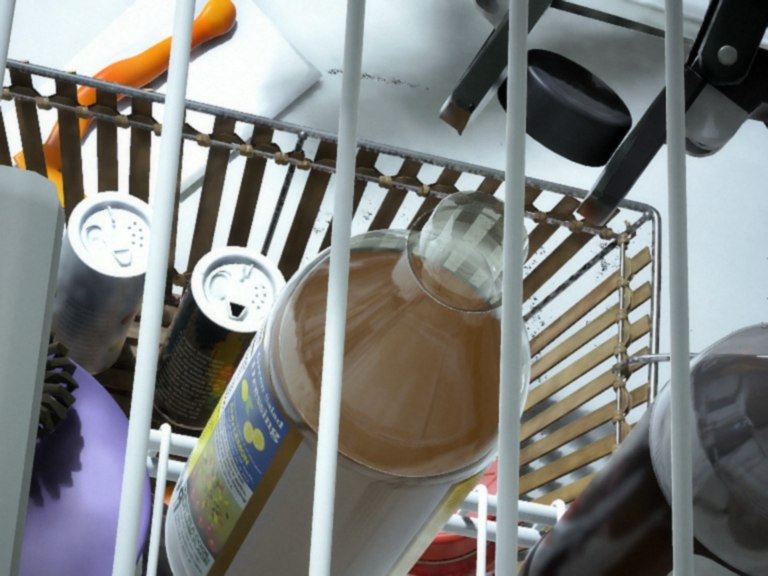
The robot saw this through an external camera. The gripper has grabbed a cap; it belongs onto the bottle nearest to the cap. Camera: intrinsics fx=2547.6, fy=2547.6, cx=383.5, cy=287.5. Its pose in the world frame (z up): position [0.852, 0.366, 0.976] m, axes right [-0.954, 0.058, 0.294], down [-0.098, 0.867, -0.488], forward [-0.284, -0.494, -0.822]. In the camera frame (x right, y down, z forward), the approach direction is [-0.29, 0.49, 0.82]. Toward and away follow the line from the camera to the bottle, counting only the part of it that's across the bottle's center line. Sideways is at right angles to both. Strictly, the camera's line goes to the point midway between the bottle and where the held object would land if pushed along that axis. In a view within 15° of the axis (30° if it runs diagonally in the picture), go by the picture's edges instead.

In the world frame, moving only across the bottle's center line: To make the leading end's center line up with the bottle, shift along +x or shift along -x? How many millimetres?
7.4 mm +x
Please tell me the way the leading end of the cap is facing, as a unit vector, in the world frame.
[0.30, 0.43, -0.85]
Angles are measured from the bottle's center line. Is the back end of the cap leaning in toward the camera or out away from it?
away
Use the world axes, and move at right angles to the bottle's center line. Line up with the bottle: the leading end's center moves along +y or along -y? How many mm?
11.0 mm +y
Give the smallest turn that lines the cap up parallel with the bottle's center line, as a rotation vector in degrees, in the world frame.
[-26, 18, 0]
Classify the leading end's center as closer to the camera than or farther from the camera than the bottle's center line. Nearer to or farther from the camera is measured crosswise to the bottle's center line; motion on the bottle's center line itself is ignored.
farther
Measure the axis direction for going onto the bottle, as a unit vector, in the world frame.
[0.00, 0.00, -1.00]
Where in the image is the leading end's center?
(552, 126)
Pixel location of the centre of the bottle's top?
(481, 232)
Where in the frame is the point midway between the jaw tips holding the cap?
(523, 166)
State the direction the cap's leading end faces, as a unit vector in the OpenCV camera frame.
[-0.51, 0.76, 0.40]
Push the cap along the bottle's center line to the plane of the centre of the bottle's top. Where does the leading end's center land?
(507, 196)
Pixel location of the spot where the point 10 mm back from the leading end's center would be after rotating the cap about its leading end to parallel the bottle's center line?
(567, 102)
